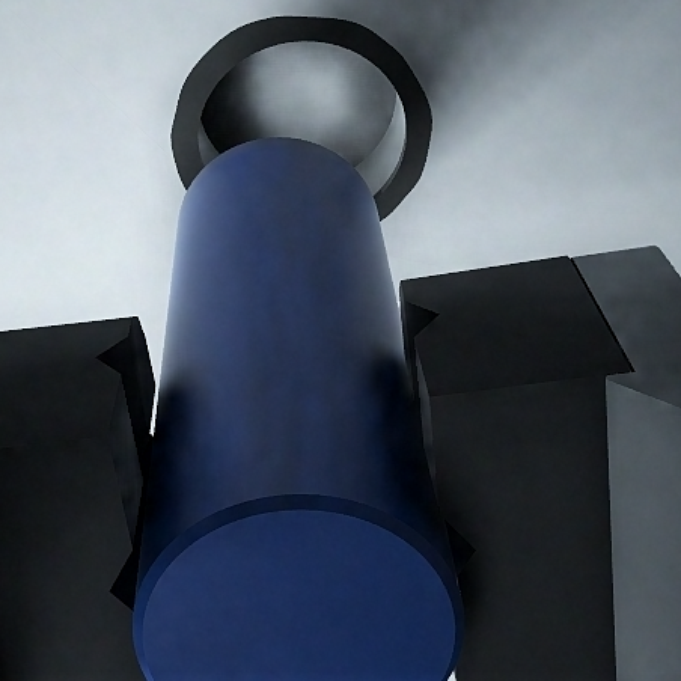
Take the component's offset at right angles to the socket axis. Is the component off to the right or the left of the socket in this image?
The left
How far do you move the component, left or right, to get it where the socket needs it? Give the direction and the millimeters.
2.8 mm right
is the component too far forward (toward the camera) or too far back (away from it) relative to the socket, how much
too far back, 3.2 mm
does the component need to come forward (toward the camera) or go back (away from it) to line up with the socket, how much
forward, 3.2 mm
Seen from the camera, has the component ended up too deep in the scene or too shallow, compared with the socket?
Too deep
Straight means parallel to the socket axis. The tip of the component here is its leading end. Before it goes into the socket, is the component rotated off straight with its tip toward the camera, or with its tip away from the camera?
It's rotated with its tip away from the camera.
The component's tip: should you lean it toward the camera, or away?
toward
